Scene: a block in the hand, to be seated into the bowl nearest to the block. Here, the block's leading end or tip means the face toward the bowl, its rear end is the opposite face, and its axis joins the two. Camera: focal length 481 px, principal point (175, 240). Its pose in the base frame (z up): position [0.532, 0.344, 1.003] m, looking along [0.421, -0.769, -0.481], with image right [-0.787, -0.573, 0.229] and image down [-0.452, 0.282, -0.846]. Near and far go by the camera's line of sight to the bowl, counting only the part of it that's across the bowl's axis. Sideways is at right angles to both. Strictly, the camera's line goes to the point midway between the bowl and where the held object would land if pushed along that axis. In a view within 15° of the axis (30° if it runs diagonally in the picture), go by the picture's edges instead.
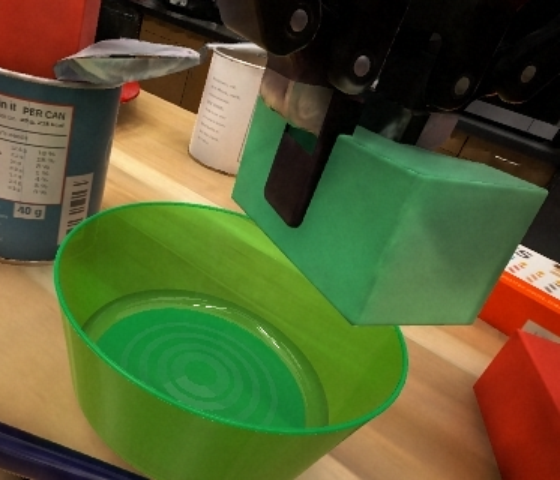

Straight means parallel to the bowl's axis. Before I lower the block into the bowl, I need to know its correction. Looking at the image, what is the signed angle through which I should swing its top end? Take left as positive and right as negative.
-3°

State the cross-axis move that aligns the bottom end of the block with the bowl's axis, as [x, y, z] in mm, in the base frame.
[24.3, 5.0, 0.0]

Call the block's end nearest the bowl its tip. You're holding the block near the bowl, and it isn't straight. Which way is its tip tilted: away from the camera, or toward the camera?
toward

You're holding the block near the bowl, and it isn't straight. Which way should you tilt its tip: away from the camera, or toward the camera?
away

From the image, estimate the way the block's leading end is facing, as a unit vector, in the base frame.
[-0.06, 0.03, -1.00]

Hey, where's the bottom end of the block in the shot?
(330, 251)

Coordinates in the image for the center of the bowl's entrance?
(232, 283)

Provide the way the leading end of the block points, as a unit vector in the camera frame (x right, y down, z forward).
[-0.20, 0.88, 0.43]

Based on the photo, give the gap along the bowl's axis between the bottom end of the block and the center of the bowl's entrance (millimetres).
25.0 mm

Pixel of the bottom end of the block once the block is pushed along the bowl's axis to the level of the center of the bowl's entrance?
(301, 314)

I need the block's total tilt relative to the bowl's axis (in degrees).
4°
